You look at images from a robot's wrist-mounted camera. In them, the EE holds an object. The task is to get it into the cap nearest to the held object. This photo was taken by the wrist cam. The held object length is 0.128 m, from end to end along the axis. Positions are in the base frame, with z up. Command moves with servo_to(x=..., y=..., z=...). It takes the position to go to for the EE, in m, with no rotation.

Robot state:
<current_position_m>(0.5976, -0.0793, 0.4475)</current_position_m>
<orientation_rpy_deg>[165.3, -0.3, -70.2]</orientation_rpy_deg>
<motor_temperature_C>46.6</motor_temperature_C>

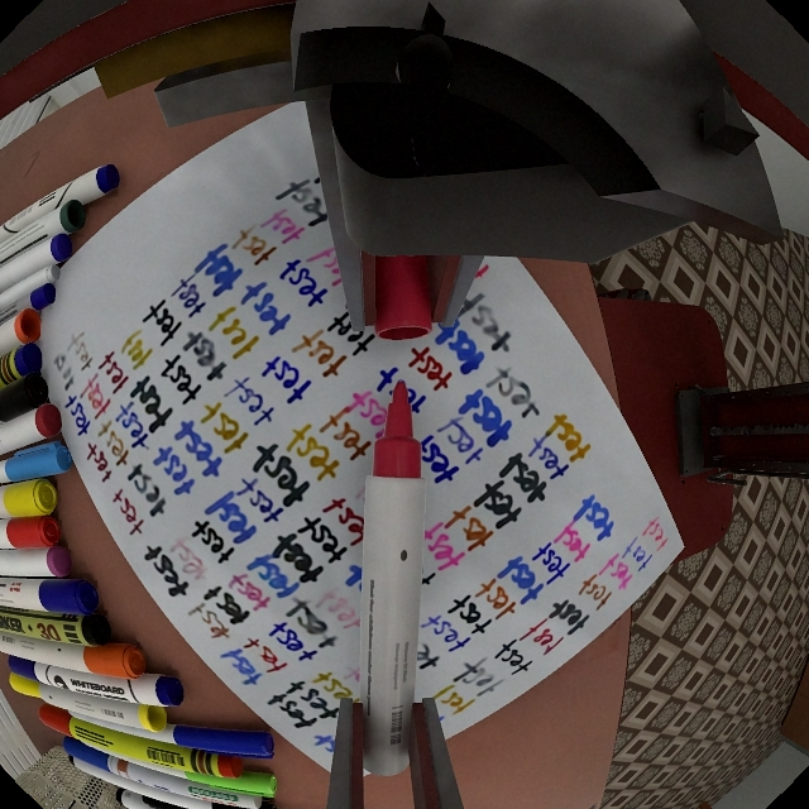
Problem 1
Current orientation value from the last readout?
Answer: [165.3, -0.3, -70.2]
